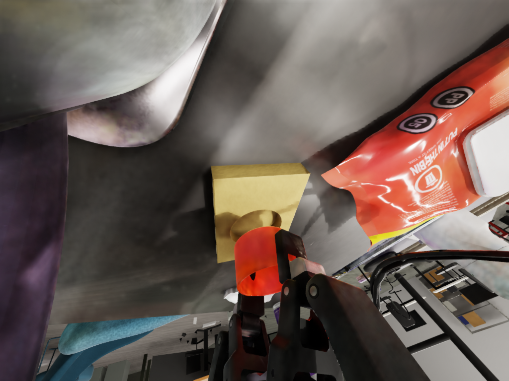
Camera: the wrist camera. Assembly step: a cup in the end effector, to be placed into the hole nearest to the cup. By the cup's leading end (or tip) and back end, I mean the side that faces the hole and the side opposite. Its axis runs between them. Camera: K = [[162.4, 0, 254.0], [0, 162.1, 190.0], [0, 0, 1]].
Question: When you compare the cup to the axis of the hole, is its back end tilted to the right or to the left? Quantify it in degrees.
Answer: 4° left
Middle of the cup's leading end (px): (261, 242)
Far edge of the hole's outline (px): (261, 242)
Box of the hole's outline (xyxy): [229, 209, 281, 244]
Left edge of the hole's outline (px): (231, 237)
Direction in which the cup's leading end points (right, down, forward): [-0.19, -0.62, 0.76]
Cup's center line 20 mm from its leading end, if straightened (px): (269, 263)
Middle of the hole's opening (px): (256, 228)
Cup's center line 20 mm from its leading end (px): (267, 263)
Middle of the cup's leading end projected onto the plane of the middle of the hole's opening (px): (256, 228)
